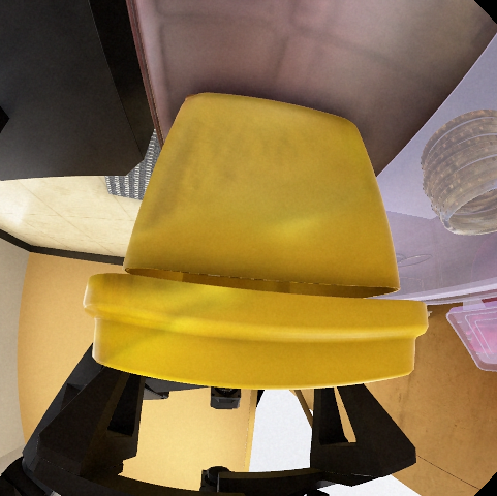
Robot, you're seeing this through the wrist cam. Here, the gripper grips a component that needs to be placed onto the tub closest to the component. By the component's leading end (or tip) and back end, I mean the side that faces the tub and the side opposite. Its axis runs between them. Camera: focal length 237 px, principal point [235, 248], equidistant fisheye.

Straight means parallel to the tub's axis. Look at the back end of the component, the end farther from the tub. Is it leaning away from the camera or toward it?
Toward it
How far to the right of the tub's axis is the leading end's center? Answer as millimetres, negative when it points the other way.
-1
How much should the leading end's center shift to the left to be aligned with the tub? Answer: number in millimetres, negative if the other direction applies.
-1
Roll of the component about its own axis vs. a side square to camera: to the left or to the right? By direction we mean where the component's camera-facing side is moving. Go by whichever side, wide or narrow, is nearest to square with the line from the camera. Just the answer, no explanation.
Right
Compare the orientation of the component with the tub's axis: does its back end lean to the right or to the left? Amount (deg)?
0°
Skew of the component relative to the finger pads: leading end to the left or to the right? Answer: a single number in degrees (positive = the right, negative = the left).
0
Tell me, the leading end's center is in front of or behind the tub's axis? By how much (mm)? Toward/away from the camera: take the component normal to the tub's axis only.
Can't tell exactly from this view: probably between 31 mm in front and 5 mm in front. A closer look or another angle would help.
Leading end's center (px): [241, 339]
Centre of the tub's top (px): [246, 299]
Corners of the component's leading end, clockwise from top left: [62, 255], [447, 297], [287, 354], [164, 342]
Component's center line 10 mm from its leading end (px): [239, 361]
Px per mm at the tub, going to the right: 2.1
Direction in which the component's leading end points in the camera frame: [0.08, -0.86, 0.50]
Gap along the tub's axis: 18 mm
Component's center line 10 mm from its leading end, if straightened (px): [239, 361]
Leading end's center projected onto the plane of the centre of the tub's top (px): [244, 298]
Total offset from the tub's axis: 8 mm
